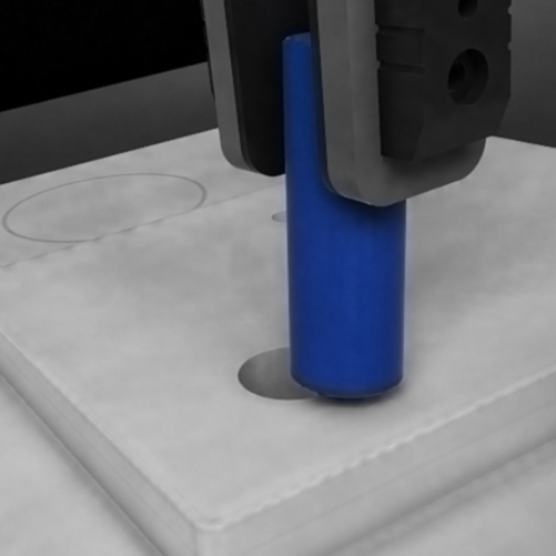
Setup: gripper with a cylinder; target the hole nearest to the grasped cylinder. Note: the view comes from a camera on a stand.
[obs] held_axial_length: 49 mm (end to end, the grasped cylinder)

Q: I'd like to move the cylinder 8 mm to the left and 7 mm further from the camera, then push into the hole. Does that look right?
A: No. Swing the cylinder's tail end 3° to the left and 3° nearer to the camera, pivoting on its leading end. Then make that move, and guide it straight in.
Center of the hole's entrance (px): (292, 370)
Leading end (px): (346, 373)
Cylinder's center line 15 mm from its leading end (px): (345, 277)
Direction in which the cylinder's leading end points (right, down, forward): [0.07, 0.95, 0.29]
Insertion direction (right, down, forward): [0.13, 0.93, 0.34]
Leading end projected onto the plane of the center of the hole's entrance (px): (347, 391)
